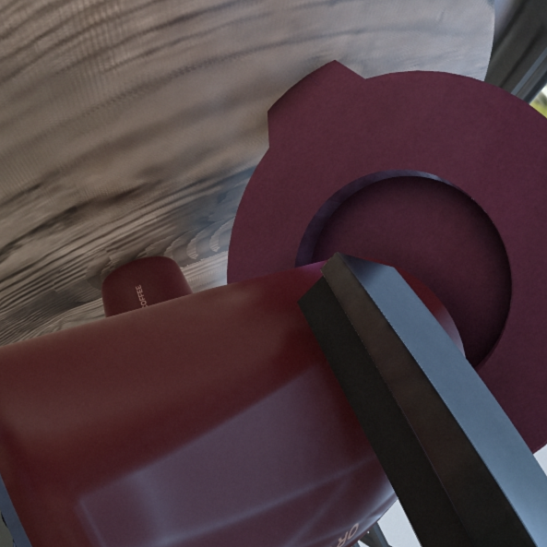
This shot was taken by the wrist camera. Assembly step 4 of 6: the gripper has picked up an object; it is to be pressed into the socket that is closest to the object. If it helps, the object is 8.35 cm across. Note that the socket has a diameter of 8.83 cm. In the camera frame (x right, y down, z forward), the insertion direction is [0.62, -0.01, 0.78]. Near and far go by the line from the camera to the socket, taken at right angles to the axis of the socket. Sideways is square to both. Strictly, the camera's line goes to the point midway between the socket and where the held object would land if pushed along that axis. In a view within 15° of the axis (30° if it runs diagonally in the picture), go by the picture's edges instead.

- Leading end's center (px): [351, 372]
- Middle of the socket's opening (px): [391, 288]
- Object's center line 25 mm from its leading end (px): [315, 395]
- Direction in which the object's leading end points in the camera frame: [0.62, -0.03, 0.78]
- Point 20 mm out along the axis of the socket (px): [372, 294]
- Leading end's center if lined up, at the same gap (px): [379, 292]
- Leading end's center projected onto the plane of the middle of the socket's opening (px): [365, 363]
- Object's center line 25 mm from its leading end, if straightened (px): [315, 394]
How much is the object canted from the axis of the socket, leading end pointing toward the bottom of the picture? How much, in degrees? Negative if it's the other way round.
-1
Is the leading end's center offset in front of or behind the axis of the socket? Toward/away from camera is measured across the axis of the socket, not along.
Behind
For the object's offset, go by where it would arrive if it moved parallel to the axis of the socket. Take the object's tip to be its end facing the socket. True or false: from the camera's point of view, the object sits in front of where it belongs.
False
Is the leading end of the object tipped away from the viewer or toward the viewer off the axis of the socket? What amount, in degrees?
1° toward
